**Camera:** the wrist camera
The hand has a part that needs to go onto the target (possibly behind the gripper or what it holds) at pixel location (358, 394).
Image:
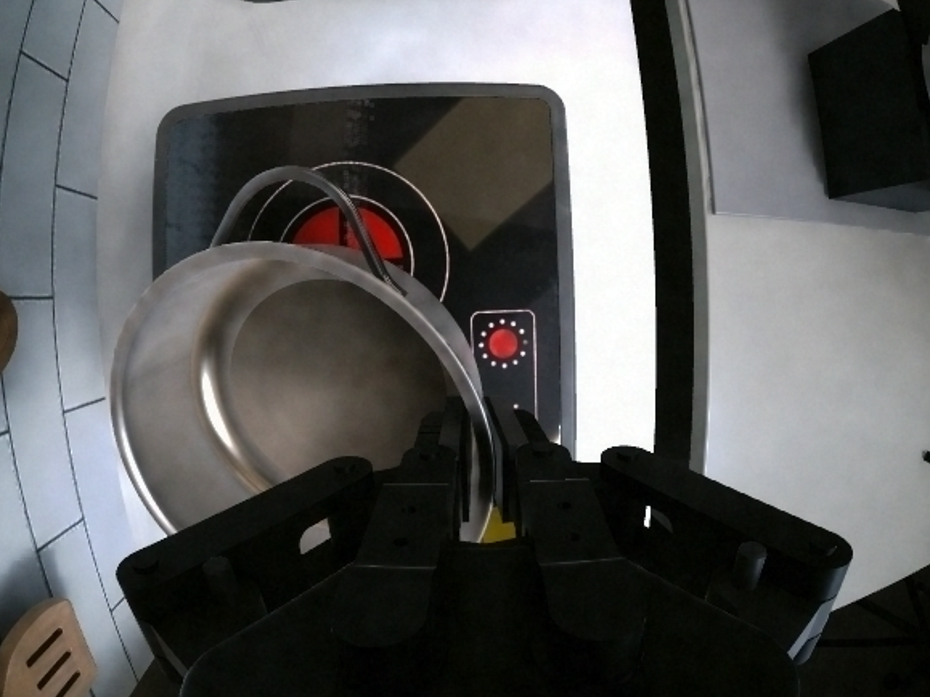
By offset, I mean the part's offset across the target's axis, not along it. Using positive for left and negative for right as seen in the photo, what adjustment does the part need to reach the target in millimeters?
-5.4 mm
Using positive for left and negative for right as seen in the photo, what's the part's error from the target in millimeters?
+5.4 mm
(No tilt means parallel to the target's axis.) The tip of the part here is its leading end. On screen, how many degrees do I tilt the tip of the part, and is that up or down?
12°, down
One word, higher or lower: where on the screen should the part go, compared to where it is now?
lower
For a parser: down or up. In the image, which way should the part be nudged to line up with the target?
down
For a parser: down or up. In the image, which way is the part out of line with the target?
up
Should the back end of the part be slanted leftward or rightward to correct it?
It should be slanted rightward.
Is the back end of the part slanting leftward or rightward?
It slants leftward.
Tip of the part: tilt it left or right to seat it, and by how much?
Left by 10°
